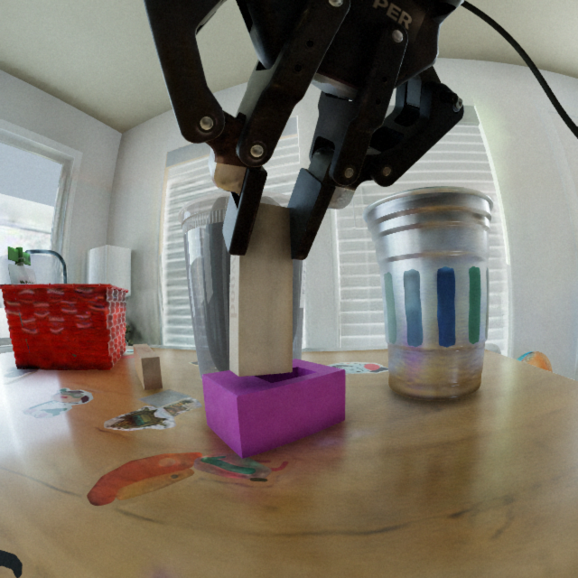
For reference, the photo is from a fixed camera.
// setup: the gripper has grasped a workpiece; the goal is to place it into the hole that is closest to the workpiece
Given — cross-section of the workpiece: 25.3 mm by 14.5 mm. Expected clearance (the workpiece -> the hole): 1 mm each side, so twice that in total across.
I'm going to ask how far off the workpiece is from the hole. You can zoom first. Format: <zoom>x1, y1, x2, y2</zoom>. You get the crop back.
<zoom>100, 140, 390, 430</zoom>
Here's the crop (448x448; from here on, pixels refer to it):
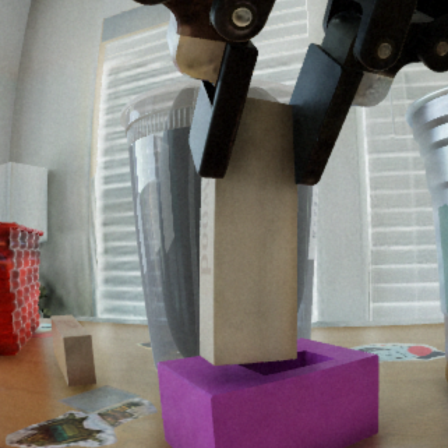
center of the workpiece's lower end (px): [247, 358]
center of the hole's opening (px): [286, 361]
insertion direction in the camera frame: [0.04, 1.00, -0.04]
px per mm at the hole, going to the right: 3.1
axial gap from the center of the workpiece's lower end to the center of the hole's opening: 4.6 mm
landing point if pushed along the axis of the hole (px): [248, 373]
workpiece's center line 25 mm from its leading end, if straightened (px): [243, 273]
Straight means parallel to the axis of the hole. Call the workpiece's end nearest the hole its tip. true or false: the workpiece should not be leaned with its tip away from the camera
false
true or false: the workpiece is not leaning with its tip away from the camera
true
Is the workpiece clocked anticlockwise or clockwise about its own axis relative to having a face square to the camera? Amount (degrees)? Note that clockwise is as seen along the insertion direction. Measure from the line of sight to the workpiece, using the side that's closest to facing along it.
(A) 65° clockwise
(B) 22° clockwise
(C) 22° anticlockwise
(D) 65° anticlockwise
C
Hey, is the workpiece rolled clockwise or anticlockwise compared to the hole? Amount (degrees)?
9° clockwise
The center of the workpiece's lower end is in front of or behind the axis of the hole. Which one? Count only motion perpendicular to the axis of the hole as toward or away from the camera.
in front
